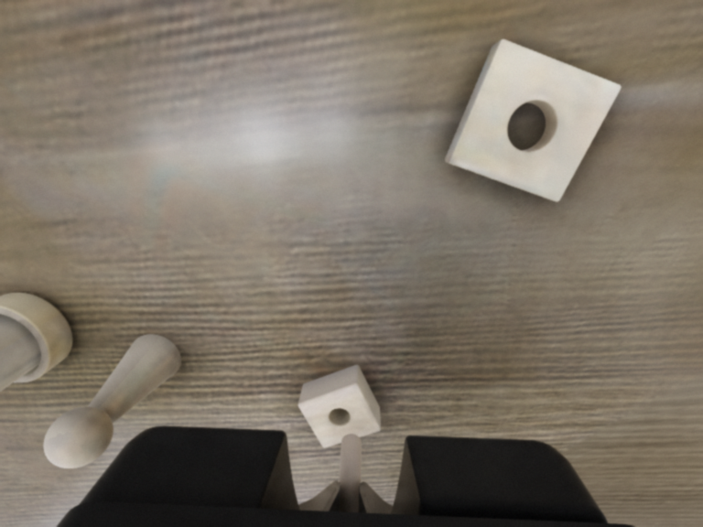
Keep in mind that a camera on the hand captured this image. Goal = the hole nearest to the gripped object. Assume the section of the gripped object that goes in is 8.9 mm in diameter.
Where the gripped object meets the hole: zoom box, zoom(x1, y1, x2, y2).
zoom(280, 390, 410, 520)
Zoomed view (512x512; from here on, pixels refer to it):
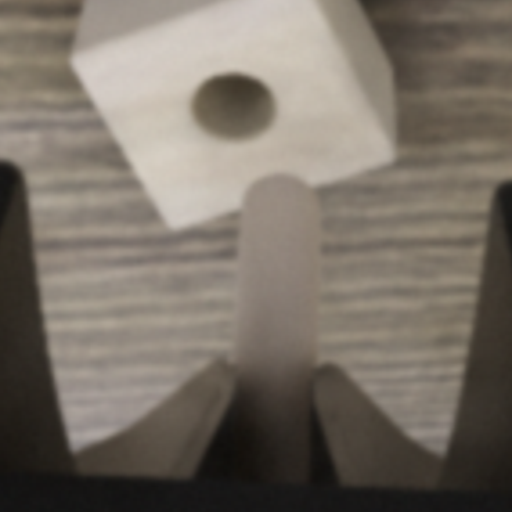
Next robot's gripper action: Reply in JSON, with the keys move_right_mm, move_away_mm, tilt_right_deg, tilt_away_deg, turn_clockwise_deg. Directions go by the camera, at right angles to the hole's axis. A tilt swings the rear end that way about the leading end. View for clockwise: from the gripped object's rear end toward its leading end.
{"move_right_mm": -6.1, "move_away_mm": -5.0, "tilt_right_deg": 0, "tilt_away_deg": -1, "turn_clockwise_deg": 0}
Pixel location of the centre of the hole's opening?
[234, 110]
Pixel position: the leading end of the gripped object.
[281, 201]
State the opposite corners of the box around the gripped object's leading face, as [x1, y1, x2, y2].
[242, 171, 320, 230]
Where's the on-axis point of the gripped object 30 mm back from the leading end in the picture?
[269, 460]
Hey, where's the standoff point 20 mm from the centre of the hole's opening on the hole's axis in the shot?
[221, 251]
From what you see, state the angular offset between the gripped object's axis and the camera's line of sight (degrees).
46.6°
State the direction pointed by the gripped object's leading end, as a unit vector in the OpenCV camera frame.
[0.04, -0.35, 0.94]
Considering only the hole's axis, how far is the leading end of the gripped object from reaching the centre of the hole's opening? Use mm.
8.0 mm
